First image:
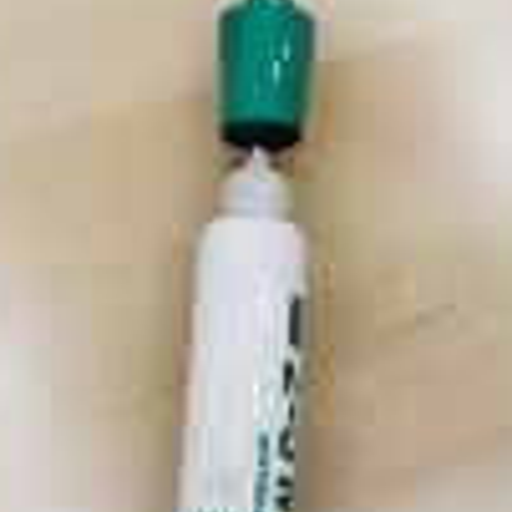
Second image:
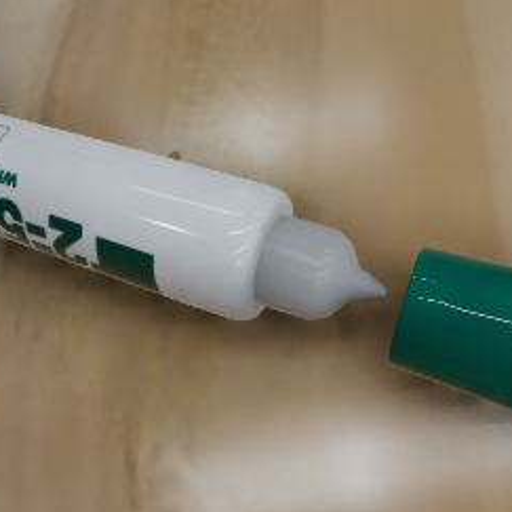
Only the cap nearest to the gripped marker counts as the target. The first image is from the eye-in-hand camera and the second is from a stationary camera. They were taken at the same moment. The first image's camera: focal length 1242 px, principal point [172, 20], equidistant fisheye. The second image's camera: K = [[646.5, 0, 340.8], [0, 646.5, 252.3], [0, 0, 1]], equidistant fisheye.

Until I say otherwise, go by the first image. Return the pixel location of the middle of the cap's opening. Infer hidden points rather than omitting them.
[261, 136]

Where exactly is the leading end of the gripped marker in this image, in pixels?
[259, 148]

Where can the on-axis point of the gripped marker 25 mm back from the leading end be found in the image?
[250, 288]

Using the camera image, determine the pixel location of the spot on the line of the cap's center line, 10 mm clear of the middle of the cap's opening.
[258, 190]

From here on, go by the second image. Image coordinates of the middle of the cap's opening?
[405, 304]

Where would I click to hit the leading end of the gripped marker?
[386, 293]

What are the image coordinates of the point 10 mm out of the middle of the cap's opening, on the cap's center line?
[329, 281]

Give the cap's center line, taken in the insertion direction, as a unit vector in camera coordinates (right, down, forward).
[0.94, 0.28, -0.17]

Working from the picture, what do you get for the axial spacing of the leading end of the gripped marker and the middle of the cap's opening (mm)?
3

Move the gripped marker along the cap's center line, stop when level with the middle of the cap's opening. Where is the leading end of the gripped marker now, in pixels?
[406, 299]

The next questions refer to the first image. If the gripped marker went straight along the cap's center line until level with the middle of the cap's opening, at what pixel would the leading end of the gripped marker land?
[259, 133]

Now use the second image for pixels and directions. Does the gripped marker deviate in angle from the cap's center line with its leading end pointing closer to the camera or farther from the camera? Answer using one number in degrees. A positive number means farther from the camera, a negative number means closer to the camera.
0

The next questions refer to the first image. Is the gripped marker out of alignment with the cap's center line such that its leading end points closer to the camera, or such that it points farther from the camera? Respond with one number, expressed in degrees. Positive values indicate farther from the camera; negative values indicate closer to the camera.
0

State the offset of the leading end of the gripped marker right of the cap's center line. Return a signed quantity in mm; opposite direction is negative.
0

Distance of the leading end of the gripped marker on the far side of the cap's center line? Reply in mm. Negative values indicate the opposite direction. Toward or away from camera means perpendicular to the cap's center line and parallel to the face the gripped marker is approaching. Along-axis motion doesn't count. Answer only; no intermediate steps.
-1
